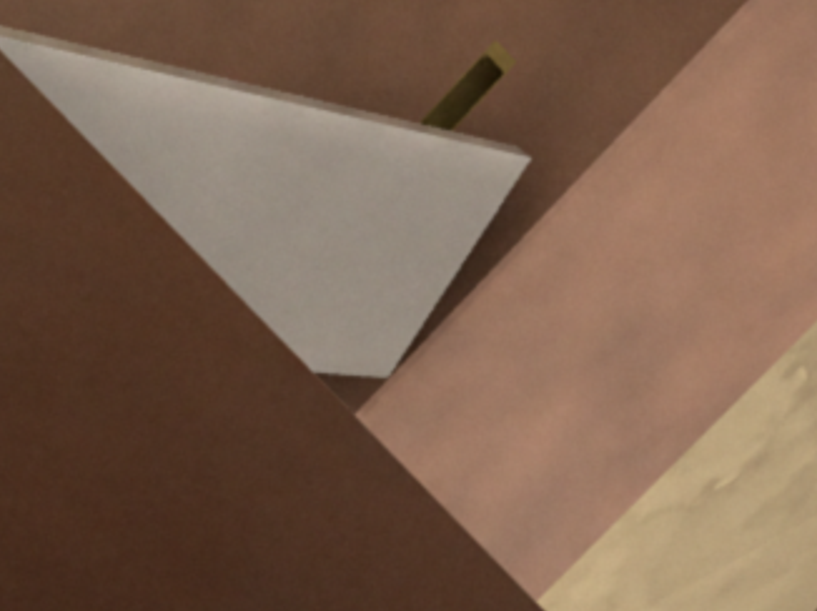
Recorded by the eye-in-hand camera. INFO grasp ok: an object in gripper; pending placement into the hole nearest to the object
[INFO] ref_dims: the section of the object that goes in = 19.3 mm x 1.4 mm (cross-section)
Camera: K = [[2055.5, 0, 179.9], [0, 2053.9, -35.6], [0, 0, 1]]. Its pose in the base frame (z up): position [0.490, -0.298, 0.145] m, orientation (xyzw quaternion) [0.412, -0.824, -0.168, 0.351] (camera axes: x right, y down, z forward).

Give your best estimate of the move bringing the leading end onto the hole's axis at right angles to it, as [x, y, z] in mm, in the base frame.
[0.0, 0.1, -14.2]

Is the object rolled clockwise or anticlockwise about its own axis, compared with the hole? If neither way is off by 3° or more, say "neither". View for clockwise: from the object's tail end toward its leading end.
anticlockwise

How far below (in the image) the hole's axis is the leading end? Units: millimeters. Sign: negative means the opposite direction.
4.8

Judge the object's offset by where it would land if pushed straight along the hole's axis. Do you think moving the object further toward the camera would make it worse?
Yes

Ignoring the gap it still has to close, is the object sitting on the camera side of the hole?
Yes

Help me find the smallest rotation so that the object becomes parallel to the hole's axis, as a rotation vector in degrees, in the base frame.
[-2, 6, -7]

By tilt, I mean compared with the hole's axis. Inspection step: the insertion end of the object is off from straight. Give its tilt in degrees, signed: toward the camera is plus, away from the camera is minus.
-3°

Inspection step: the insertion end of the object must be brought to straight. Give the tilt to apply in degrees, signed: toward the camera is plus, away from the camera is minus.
3°

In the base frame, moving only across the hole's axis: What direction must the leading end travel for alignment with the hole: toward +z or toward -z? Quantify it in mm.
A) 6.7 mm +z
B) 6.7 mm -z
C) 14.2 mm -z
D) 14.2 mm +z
C

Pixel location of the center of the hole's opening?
x=403, y=162

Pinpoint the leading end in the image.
x=454, y=264

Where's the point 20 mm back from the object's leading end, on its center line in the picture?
x=271, y=230

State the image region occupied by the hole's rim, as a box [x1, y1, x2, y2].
[305, 52, 504, 270]

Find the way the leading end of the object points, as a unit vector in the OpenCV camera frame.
[0.65, 0.21, 0.73]

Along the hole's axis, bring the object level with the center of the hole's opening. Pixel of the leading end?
x=508, y=290

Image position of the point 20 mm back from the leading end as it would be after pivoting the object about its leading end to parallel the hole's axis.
x=277, y=180
